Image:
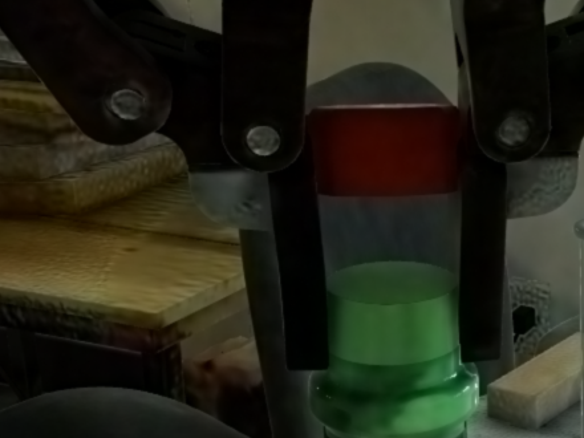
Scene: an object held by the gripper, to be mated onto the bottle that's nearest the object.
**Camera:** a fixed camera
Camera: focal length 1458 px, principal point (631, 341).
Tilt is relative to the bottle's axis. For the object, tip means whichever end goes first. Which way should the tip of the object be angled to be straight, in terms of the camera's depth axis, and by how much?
Away from the camera, 11.3°
